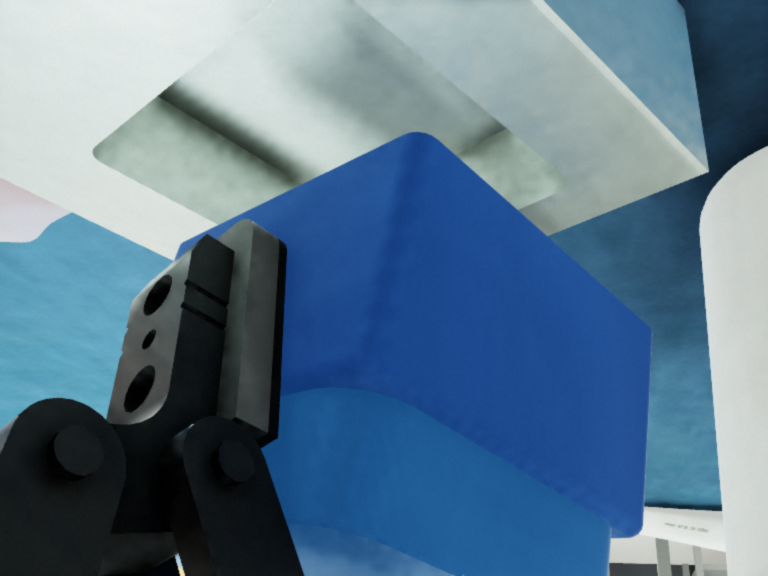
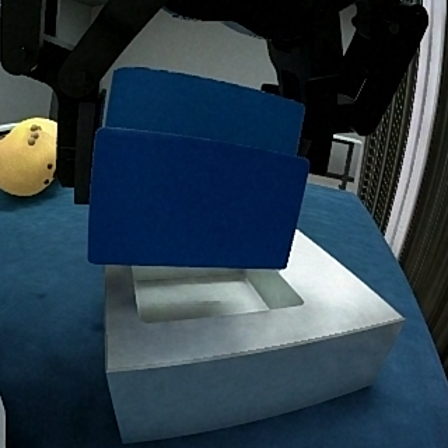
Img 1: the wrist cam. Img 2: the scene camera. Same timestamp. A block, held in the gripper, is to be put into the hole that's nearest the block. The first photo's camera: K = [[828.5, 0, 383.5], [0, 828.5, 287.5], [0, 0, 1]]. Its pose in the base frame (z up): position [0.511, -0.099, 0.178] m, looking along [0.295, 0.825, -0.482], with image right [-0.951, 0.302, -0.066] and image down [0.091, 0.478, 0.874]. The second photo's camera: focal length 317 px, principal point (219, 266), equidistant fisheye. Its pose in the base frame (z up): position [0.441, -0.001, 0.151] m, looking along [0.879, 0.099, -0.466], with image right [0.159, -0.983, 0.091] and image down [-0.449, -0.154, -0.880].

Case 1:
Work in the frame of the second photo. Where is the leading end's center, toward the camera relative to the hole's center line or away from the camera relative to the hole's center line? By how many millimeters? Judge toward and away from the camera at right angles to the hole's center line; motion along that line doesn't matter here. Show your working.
The second photo: leading end at (176, 234), hole at (207, 270)
The first photo: leading end at (410, 288), hole at (328, 169)
Let g be the gap along the axis, d the offset away from the second photo's camera, and s the offset to the right in the second photo
s ≈ -13.7 mm
In the second photo it looks 13.0 mm out along the axis: 0.88 g + 0.48 d + 0.03 s = 13.0
In the first photo it looks 17.6 mm across the axis (right is positive): -0.8 d - 0.6 s = 17.6
Solving: g = 21.6 mm, d = -11.7 mm
Answer: Toward, 11.7 mm

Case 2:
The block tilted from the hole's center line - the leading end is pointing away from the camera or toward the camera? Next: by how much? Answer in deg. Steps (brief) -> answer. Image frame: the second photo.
If it were straight, the block would be seen about 67° from end-on
It's seen about 73° from end-on
Its back end leans 73 - 67 = 6° away from the camera, so its leading end points toward the camera
Answer: Toward, 6 degrees

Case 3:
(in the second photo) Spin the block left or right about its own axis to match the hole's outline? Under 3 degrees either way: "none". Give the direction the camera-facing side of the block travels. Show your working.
Across its leading end, its midline runs from (92, 230) to (251, 239)
Matched to the hole, that would run from (92, 230) to (252, 239)
So it's rolled about 0°
Answer: none

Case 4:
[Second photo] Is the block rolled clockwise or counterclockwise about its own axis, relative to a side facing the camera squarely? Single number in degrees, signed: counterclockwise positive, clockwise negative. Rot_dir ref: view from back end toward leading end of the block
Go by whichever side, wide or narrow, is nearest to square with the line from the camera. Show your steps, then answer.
Across its leading end, its midline runs from (92, 230) to (251, 239)
Square to the camera, that would run from (95, 225) to (257, 245)
So it's rolled about 13° counterclockwise
Answer: 13
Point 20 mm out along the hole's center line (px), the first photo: (317, 258)
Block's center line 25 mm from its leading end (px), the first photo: (383, 413)
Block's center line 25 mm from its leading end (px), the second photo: (185, 171)
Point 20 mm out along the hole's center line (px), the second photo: (210, 230)
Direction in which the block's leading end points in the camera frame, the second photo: [-0.16, 0.92, 0.36]
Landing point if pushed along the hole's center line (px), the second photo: (175, 282)
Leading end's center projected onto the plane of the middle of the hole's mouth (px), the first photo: (415, 192)
